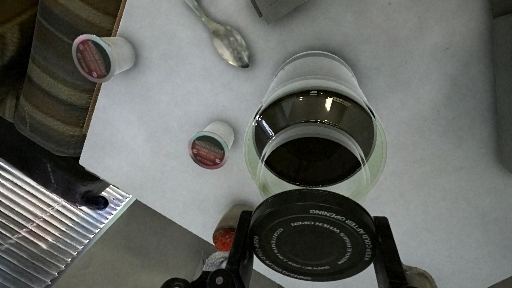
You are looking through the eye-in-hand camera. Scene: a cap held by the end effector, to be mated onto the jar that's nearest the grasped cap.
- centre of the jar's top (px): (310, 183)
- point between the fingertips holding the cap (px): (310, 214)
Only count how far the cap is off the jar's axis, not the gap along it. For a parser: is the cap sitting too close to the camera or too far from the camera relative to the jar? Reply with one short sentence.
It is too far from the camera.
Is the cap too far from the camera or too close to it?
Too far from the camera, by 25.3 mm.
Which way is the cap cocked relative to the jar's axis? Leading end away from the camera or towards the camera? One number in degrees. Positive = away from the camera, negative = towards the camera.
-8
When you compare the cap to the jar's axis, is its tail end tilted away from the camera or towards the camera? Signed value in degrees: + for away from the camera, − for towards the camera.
8
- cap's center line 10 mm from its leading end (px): (310, 248)
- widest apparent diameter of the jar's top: 115 px
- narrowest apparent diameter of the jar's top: 93 px
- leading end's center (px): (310, 232)
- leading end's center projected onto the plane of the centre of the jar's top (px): (310, 219)
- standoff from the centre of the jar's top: 10.3 mm
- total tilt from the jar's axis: 8°
